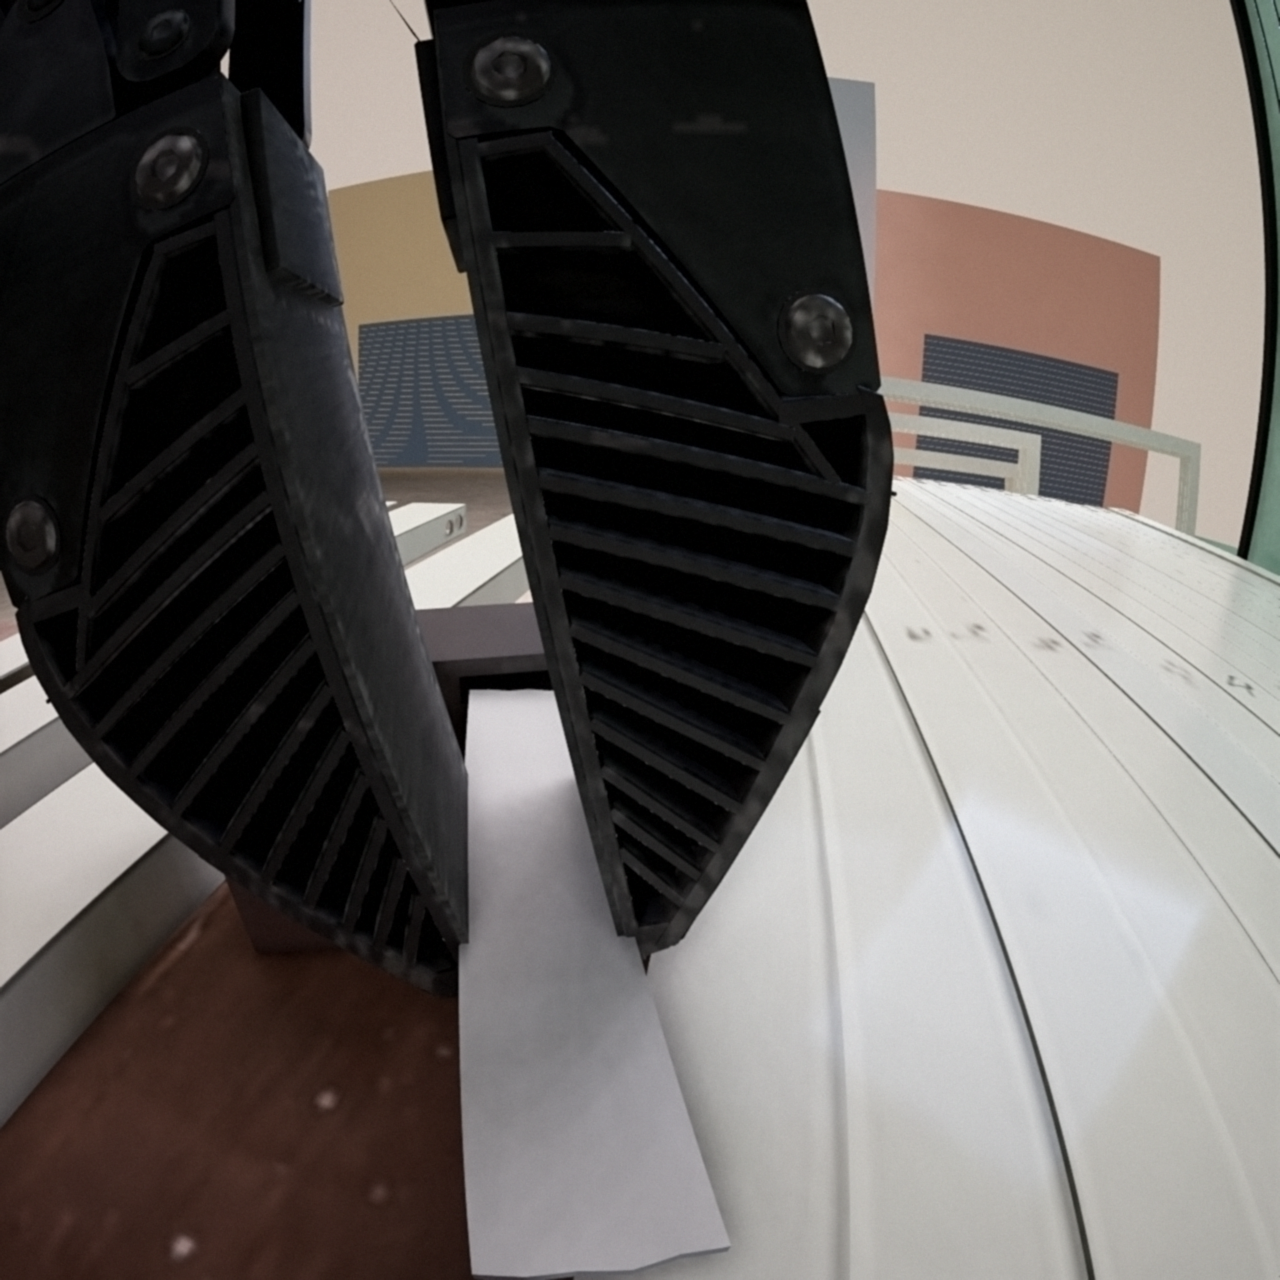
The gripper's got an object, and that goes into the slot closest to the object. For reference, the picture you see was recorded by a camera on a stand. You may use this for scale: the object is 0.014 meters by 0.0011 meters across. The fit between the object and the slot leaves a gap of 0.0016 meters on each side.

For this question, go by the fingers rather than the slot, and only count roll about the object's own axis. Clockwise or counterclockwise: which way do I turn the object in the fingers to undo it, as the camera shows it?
counterclockwise

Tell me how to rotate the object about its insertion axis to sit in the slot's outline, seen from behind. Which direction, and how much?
Counterclockwise, 3 degrees

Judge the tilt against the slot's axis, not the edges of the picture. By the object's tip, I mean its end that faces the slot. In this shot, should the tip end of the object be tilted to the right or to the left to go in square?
It should be tilted to the left.

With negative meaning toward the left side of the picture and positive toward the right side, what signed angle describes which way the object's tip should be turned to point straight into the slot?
-4°

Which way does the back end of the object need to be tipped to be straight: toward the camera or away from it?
The back end needs to be tipped away from the camera.
